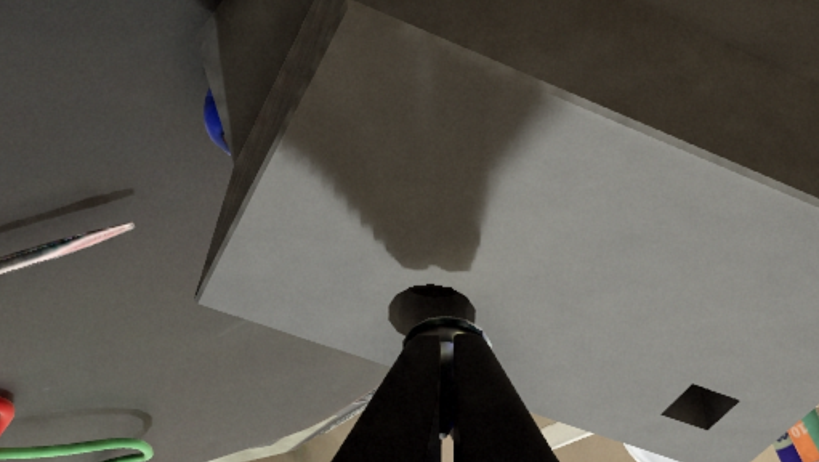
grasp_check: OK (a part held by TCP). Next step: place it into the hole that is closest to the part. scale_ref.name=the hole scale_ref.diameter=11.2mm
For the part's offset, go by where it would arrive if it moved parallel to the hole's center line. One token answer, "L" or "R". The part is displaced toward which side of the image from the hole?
R
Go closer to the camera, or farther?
Farther.
